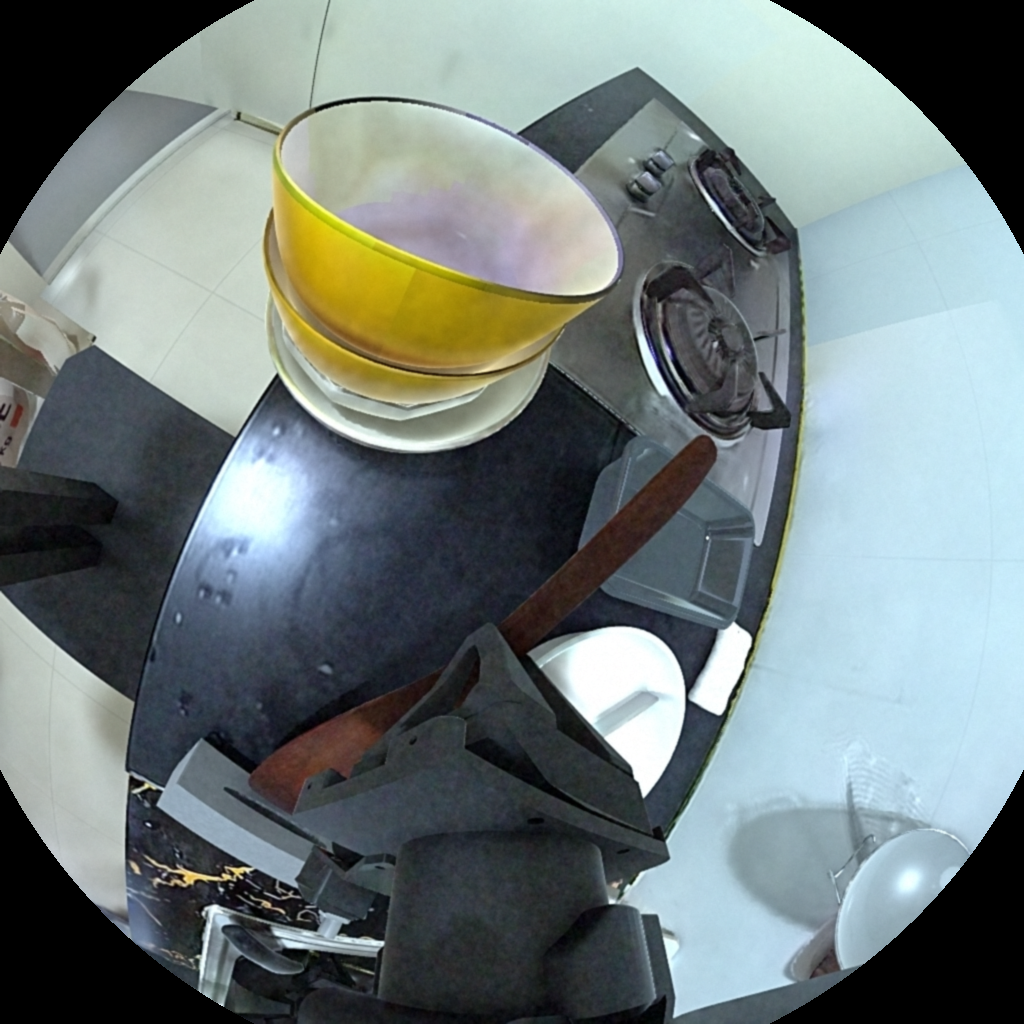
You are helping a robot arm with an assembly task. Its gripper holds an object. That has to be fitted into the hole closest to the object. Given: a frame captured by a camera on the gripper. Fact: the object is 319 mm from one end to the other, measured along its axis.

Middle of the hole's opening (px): (277, 817)
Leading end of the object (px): (289, 814)
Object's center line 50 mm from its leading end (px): (332, 785)
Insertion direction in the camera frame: [-0.74, 0.67, -0.02]
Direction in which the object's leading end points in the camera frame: [-0.73, 0.68, -0.03]
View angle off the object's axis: 39°
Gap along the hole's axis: 8.6 mm
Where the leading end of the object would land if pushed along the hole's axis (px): (283, 818)
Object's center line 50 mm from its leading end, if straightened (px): (333, 786)

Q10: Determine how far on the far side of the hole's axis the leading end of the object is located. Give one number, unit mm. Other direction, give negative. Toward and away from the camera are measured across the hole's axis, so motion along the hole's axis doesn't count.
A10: +4.2

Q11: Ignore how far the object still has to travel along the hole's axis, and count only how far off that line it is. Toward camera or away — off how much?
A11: 4.2 mm away from the camera.

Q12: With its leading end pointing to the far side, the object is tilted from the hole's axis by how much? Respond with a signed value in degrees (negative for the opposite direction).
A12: 0

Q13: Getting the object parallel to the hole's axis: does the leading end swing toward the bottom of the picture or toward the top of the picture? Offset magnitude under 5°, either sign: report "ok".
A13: ok

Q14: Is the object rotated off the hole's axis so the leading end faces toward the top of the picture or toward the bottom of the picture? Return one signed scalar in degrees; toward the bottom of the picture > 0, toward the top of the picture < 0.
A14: +1
